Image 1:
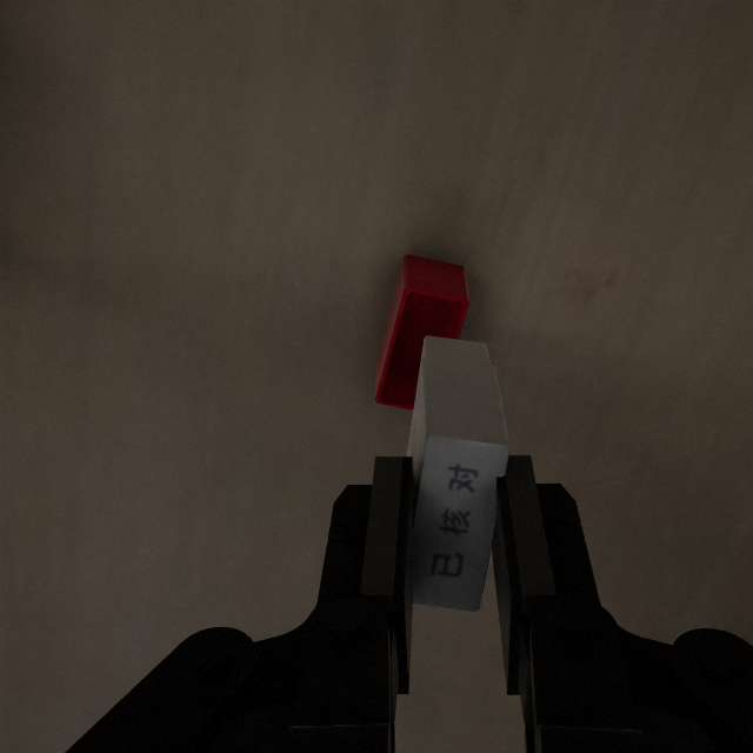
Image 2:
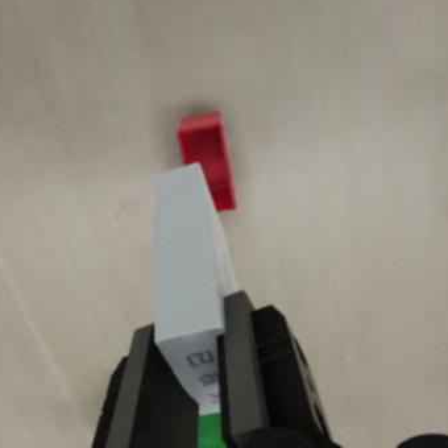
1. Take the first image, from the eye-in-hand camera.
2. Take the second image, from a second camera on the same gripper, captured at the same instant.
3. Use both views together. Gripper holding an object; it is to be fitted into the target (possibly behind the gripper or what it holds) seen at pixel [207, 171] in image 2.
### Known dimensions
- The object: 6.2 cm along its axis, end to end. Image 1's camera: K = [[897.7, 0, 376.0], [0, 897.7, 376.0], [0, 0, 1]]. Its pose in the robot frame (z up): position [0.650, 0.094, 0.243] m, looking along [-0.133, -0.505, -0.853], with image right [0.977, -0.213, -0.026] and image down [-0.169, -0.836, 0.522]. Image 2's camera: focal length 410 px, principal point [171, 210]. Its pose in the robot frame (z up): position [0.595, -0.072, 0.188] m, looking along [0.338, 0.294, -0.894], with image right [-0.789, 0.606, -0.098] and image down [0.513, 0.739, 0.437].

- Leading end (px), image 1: [445, 407]
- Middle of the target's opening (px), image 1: [420, 353]
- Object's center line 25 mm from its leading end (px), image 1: [447, 446]
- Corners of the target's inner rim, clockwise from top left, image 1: [407, 290], [466, 302], [432, 412], [378, 401]
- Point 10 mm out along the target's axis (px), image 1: [421, 372]
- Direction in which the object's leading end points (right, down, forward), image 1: [0.05, -0.31, 0.95]
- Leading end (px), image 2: [192, 208]
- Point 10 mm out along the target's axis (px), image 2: [206, 181]
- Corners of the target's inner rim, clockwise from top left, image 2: [178, 133], [219, 125], [234, 207], [196, 213]
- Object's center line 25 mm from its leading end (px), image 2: [197, 260]
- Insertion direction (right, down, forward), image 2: [0.10, -0.44, 0.89]
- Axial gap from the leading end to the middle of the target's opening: 27.7 mm
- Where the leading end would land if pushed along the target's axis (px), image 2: [196, 179]
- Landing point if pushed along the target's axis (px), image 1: [441, 350]
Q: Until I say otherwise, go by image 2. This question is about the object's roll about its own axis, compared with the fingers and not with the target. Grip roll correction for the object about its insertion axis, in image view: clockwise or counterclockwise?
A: counterclockwise
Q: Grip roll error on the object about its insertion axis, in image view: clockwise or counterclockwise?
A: clockwise
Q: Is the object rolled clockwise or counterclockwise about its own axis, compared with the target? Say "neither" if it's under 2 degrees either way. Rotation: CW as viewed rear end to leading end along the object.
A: Counterclockwise
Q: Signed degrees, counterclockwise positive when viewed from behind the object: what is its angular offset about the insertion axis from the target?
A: +6
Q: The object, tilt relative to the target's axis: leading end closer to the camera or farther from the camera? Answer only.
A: Closer
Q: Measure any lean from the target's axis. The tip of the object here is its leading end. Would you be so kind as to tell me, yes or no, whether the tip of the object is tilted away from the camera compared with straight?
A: No
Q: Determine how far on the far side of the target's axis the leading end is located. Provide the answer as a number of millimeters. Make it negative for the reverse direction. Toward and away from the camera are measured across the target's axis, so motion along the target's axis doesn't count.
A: 3.5
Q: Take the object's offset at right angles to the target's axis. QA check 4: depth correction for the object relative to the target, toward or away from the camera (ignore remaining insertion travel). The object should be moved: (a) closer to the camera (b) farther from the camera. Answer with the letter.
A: a
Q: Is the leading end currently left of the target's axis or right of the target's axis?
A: Left
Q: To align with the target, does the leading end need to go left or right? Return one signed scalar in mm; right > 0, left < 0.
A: 4.3
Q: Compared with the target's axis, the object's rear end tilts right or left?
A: Right
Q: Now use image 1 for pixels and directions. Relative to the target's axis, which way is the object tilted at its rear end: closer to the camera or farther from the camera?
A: Closer
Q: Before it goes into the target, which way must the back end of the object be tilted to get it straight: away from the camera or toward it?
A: The back end must be tilted 13° away from the camera.
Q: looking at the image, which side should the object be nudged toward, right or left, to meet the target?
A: left
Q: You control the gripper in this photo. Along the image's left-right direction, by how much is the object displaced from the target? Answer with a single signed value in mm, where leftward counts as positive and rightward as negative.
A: -5.5 mm
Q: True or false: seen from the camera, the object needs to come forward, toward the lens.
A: False
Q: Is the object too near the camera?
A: Yes
